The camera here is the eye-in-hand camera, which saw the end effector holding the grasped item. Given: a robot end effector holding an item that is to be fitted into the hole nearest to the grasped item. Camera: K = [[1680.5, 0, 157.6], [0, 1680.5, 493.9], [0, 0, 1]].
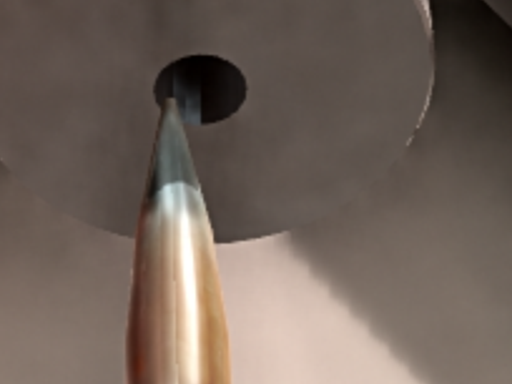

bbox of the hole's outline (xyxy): [153, 54, 246, 124]
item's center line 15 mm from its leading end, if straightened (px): [170, 250]
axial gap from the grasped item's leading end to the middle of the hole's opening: 2.0 mm
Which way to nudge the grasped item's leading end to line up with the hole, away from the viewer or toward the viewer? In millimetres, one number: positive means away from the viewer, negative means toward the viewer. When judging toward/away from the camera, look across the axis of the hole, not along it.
+0.7
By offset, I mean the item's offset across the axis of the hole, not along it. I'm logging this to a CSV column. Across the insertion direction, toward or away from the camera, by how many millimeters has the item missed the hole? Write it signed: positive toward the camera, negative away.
0.7
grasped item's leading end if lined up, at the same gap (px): [200, 108]
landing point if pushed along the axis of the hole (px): [169, 83]
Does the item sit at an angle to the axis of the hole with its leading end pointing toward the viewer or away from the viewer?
toward
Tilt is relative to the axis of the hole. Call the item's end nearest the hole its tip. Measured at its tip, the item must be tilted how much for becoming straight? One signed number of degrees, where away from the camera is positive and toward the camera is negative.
+7°
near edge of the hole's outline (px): [200, 54]
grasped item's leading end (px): [169, 101]
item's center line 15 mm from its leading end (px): [174, 265]
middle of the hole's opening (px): [200, 90]
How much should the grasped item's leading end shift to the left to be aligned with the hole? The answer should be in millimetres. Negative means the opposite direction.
-2.4
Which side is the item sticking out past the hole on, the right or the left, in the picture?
left
